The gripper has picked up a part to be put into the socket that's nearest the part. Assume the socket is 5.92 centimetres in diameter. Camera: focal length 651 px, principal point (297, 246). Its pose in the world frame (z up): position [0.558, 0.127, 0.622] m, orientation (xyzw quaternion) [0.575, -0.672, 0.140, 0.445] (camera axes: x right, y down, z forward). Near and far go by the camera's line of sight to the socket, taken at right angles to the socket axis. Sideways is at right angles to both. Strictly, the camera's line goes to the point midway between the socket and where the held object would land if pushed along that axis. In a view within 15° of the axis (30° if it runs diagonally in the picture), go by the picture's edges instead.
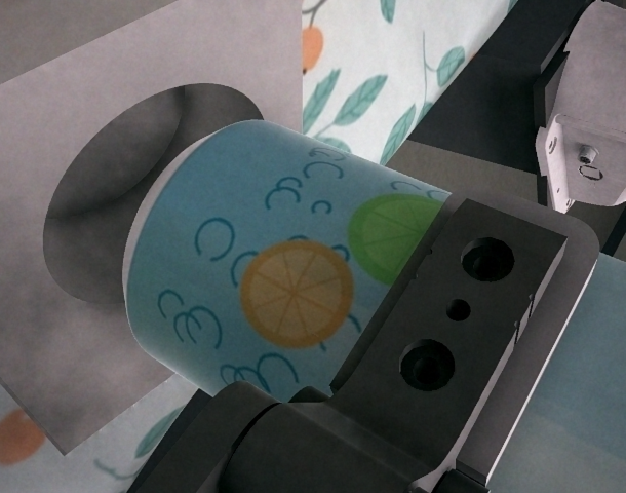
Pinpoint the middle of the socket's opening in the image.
(168, 202)

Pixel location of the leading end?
(202, 233)

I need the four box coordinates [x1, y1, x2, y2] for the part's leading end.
[117, 126, 269, 332]

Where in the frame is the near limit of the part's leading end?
(149, 181)

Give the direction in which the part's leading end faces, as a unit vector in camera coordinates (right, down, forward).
[-0.81, -0.40, 0.43]

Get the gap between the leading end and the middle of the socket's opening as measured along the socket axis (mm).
10.6

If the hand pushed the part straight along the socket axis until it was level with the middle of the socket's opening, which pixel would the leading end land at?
(175, 205)

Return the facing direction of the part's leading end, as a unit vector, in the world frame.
[0.12, 0.11, -0.99]

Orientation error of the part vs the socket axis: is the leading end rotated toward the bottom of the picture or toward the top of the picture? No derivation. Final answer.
Down

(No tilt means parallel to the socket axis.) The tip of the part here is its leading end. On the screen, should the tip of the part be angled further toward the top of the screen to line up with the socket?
Yes

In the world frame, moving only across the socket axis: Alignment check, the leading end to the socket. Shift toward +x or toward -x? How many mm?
1.6 mm +x

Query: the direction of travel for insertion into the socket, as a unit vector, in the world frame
[0.30, -0.07, -0.95]

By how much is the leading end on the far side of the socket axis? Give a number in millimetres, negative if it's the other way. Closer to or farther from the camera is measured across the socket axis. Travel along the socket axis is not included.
2.8

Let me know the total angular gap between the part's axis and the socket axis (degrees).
14
